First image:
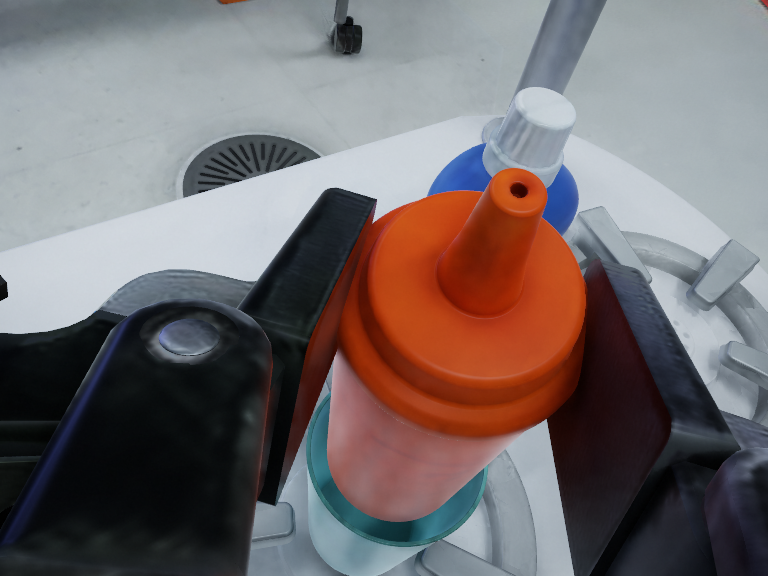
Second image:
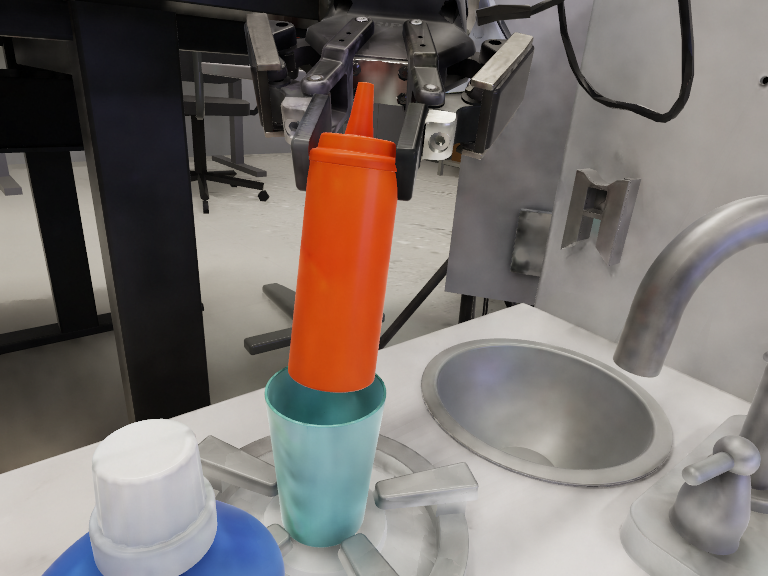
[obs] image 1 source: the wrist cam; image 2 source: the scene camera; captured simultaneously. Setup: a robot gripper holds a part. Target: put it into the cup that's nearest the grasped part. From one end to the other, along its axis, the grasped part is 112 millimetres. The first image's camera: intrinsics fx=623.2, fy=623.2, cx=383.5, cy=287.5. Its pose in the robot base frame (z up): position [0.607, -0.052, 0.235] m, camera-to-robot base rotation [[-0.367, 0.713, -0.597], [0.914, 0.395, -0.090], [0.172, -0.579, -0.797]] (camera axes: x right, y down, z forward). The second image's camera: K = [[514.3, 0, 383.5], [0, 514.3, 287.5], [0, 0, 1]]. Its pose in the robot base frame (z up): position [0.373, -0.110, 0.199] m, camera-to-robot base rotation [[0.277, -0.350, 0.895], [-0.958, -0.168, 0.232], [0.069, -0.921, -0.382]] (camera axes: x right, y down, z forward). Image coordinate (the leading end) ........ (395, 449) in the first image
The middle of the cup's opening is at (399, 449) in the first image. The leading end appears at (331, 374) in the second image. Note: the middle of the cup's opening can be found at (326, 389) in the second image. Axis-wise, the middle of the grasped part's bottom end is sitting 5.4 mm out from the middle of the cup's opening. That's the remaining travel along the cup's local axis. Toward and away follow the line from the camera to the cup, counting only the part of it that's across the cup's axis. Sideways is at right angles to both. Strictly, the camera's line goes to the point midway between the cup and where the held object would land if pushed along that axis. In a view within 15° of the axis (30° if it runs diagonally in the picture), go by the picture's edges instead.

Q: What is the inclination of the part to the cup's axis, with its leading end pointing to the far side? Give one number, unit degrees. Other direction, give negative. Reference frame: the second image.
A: -9
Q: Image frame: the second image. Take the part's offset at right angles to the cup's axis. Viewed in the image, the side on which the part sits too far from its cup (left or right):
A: Right
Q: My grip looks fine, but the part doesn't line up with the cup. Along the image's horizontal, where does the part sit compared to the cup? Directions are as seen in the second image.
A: To the right of it.
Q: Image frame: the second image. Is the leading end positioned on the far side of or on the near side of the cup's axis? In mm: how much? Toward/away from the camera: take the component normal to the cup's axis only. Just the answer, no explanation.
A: 2.3 mm to the far side
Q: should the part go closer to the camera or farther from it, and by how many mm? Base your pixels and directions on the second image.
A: closer to the camera, 2.3 mm
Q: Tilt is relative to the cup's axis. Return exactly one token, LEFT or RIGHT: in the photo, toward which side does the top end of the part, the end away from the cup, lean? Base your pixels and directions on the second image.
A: RIGHT
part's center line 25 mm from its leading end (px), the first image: (408, 423)
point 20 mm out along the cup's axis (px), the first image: (415, 418)
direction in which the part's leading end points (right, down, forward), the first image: [-0.09, 0.45, 0.89]
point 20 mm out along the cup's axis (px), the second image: (327, 345)
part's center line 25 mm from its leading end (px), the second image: (338, 315)
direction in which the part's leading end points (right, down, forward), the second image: [-0.13, 0.97, 0.23]
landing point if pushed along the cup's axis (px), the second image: (331, 385)
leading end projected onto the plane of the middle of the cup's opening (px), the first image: (392, 457)
